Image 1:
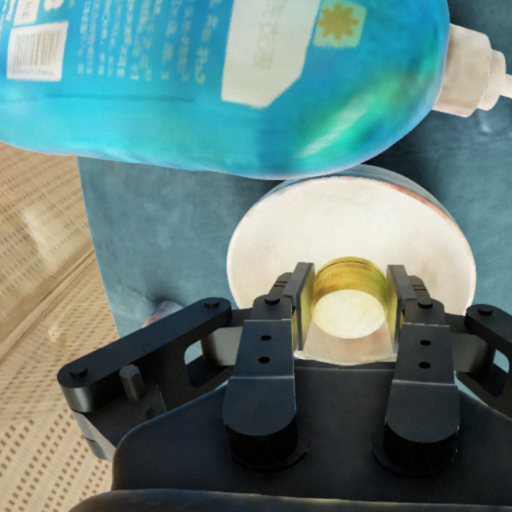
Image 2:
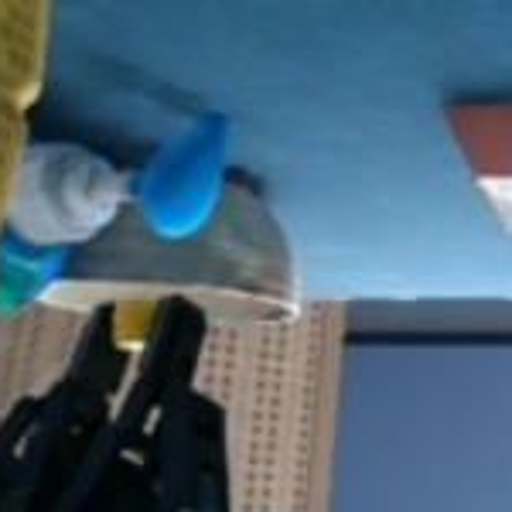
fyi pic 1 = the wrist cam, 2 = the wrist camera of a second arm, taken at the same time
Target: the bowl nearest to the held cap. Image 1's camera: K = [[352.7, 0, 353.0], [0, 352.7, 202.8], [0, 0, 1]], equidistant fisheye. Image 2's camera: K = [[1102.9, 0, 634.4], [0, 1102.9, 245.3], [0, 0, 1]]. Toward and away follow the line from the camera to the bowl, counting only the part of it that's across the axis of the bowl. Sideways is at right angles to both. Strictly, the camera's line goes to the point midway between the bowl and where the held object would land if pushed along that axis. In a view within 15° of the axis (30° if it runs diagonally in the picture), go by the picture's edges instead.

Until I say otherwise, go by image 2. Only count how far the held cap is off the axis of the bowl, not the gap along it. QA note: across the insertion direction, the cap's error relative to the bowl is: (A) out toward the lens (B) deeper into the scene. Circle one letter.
A

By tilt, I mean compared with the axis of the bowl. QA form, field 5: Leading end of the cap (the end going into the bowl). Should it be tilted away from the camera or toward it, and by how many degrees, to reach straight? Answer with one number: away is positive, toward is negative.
-3°

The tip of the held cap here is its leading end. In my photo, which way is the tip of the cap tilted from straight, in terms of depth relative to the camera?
Away from the camera

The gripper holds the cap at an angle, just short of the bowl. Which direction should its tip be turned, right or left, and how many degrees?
Right, 3 degrees

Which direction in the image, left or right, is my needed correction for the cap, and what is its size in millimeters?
Right, 4.7 mm
